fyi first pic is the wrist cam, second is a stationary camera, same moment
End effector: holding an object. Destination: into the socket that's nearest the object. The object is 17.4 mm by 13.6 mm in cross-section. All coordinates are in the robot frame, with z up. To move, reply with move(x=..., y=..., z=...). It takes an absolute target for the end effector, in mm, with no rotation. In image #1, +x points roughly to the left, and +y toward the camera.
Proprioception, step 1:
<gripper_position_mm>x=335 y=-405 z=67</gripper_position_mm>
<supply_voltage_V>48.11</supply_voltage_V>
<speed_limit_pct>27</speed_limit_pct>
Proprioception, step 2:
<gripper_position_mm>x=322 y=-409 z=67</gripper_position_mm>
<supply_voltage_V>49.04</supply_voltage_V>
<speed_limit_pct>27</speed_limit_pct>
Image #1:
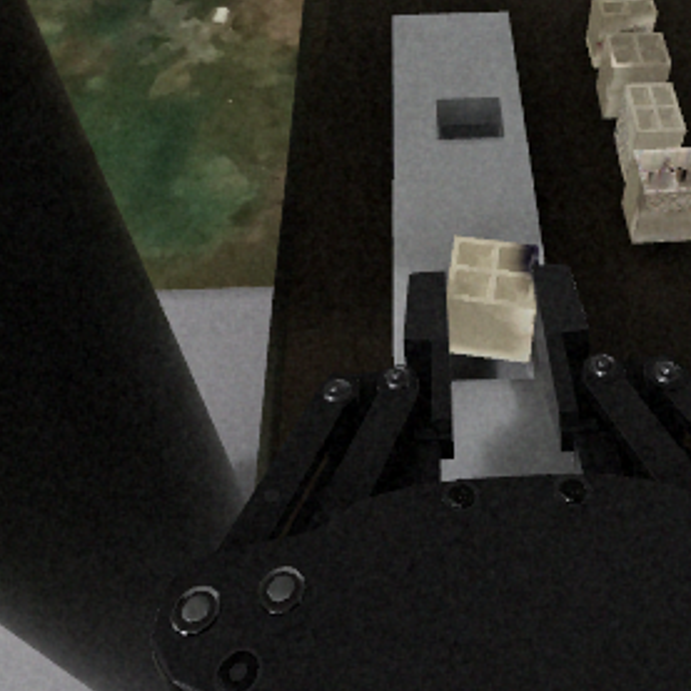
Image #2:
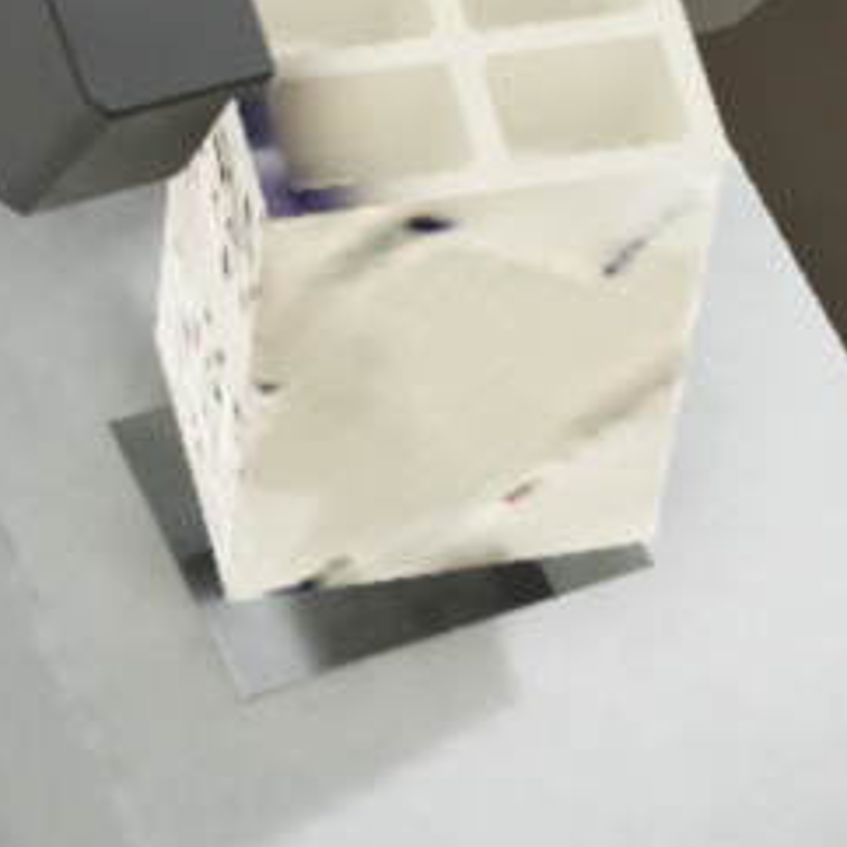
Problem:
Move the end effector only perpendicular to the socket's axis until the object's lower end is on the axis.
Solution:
move(x=322, y=-407, z=67)

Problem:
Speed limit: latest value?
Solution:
27%

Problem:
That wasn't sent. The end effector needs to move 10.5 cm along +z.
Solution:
move(x=322, y=-409, z=172)
